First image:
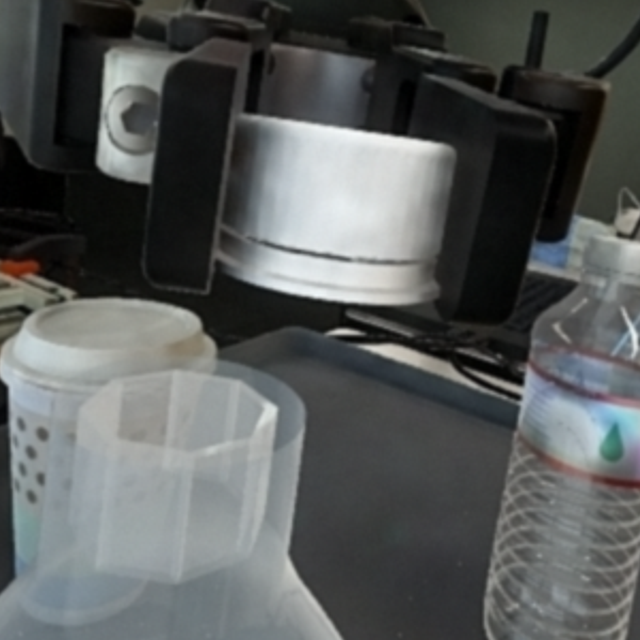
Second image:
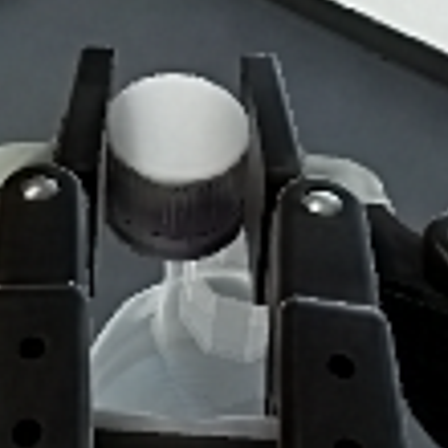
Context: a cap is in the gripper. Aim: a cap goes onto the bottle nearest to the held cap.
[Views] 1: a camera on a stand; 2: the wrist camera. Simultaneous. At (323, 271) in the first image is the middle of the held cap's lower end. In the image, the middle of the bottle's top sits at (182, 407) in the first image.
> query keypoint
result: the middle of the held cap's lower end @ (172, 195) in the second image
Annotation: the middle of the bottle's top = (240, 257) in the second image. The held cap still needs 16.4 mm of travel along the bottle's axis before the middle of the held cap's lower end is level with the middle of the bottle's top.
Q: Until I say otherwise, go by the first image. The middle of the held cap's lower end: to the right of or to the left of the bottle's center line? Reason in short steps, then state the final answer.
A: Leading end at (323, 271), bottle at (182, 407)
Gap along the axis ≈ 16.4 mm
Pushed straight on, it lands at (305, 407)
Its miss has a component of 121.4 px right
Scale that way ≈ 8.8 px/mm
Offset = 121.4 / 8.8 = 13.8 mm
Answer: Right

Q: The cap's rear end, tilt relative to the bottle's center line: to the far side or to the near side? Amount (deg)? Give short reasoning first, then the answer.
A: Leading end at (323, 271)
10 mm back along its center line: (336, 185)
If it were straight, that would be at (335, 185)
The difference has a component of 0.2 px to the far side
At about 1.25 px/mm, that's 0.2 / 1.25 = 0.2 mm
Its rear end leans asin(0.2 / 10) = 1° that way, so its leading end points to the near side
Answer: Far side, 1°

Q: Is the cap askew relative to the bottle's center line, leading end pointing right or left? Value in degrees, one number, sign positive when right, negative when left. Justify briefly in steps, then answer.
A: Leading end at (323, 271)
10 mm back along its center line: (336, 185)
If it were straight, that would be at (335, 185)
The difference has a component of 1.6 px right
At about 8.8 px/mm, that's 1.6 / 8.8 = 0.2 mm
Its rear end leans asin(0.2 / 10) = 1° that way, so its leading end points left
Answer: -1

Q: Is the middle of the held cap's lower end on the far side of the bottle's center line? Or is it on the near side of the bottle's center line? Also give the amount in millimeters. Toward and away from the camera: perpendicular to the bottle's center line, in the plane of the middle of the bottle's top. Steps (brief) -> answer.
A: The first image: leading end at (323, 271), bottle at (182, 407)
The second image: leading end at (172, 195), bottle at (240, 257)
Let g be the gap along the axis, d the offset away from the first image's camera, and s the offset to the right in the first image
s ≈ 13.8 mm
In the first image it looks 15.5 mm out along the axis: 0.9 g + 0.43 d - 0.04 s = 15.5
In the second image it looks 7.1 mm out along the axis: 0.67 g - 0.74 d - 0.11 s = 7.1
Solving: g = 16.3 mm, d = 3.1 mm
Answer: Far side, 3.1 mm
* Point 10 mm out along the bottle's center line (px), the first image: (192, 321)
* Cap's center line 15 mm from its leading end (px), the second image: (177, 128)
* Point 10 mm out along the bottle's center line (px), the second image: (245, 216)
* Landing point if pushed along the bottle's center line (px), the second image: (166, 265)
